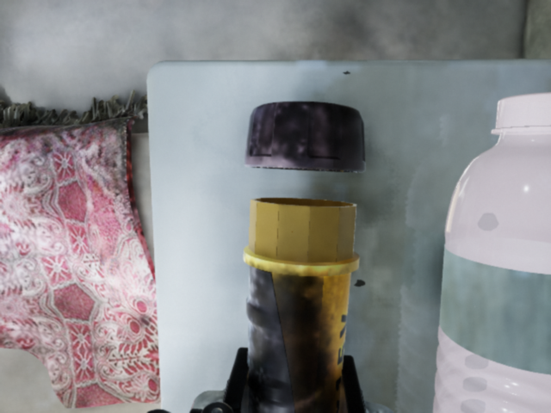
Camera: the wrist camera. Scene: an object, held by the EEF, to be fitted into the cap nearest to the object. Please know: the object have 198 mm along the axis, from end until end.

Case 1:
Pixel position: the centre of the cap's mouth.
(304, 169)
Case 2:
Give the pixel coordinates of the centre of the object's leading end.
(303, 201)
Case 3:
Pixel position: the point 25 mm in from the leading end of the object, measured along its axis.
(300, 258)
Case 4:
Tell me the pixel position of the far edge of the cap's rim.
(304, 170)
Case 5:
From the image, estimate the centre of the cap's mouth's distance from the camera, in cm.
16.2 cm
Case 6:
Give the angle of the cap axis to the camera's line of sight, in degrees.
89
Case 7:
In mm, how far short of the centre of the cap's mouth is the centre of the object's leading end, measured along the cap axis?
13.8 mm
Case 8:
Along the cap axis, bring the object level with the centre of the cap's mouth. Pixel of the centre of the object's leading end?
(305, 169)
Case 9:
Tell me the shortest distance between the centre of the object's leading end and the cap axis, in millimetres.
2.3
